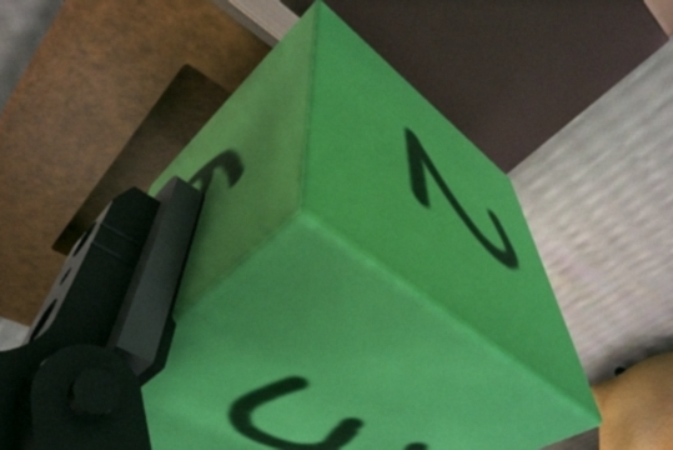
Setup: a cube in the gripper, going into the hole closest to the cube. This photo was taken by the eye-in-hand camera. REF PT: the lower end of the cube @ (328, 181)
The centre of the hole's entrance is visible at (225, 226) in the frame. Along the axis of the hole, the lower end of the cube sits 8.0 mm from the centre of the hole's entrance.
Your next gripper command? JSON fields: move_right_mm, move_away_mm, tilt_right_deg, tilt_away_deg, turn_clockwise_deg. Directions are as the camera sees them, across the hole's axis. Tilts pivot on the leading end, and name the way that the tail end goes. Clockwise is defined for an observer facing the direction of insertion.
{"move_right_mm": -28.7, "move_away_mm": 18.0, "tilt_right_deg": 9, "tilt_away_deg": -1, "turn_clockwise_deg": -1}
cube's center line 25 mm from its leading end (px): (326, 250)
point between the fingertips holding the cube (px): (307, 304)
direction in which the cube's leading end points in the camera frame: [0.03, -0.67, 0.74]
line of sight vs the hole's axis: 40°
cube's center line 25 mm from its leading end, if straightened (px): (343, 247)
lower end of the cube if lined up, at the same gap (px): (225, 244)
